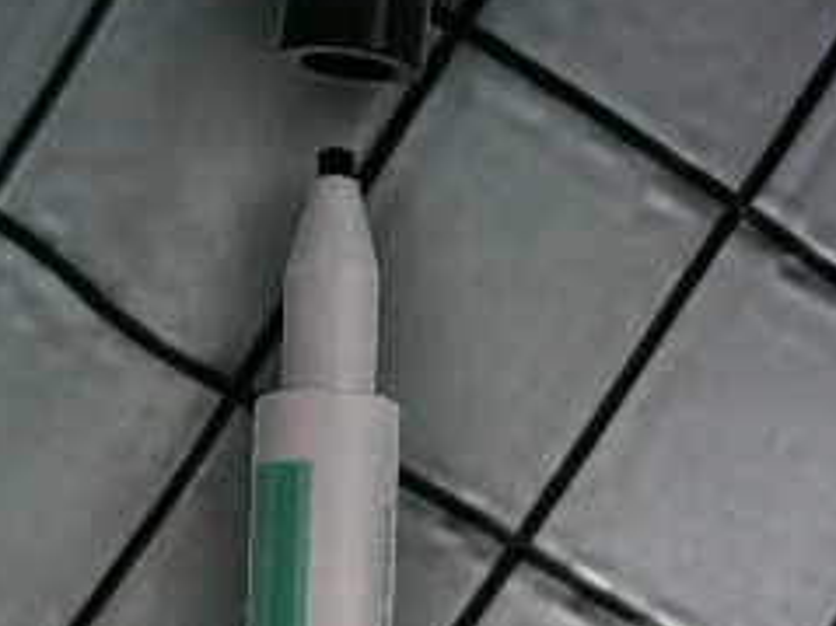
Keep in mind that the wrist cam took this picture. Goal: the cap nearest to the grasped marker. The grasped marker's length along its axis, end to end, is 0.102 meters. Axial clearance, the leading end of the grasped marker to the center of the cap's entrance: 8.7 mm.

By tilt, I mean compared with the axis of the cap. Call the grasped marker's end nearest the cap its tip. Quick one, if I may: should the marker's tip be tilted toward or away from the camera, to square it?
Toward

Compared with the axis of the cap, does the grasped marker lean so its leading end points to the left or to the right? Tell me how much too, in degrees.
5° left

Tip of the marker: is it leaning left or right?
Left.
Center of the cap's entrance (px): [348, 67]
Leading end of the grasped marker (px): [336, 154]
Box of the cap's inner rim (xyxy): [301, 53, 396, 79]
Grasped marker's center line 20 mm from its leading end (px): [329, 337]
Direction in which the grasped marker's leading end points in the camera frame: [0.04, -1.00, 0.06]
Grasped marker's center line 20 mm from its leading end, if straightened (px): [313, 340]
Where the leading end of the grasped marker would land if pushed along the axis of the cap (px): [346, 71]
